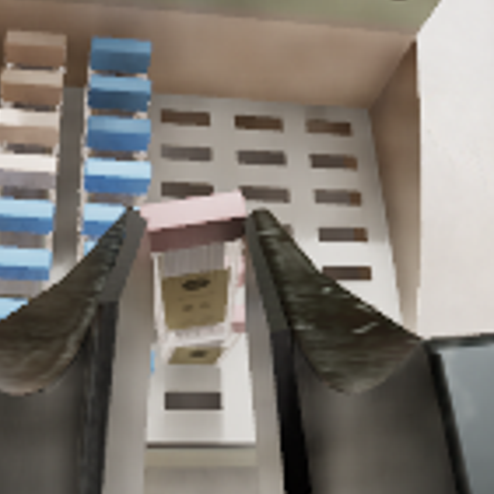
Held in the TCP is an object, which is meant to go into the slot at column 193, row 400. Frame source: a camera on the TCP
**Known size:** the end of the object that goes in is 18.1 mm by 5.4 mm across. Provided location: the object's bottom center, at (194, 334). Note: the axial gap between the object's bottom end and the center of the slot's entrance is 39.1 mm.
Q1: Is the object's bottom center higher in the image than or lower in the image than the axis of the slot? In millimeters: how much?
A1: 8.0 mm higher
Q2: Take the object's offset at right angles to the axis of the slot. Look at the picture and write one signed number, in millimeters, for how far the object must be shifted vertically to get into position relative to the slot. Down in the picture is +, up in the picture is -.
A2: +8.0 mm
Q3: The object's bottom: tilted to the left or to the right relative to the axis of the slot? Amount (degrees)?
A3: 10° right
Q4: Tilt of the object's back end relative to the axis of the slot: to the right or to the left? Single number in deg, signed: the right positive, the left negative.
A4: -10
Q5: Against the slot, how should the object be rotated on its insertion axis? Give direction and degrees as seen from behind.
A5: Clockwise 8°
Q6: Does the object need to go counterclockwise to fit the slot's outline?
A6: No
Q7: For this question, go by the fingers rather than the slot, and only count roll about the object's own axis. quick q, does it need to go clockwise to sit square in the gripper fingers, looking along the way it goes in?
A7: yes
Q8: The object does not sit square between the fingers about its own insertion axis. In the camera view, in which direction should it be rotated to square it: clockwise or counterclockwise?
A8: Clockwise
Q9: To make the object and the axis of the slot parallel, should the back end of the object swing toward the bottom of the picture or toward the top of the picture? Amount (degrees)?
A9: 1° up
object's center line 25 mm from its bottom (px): (194, 302)
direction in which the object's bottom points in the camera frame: [-0.01, 0.56, 0.83]
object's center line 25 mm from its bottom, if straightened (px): (213, 302)
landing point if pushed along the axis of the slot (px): (171, 373)
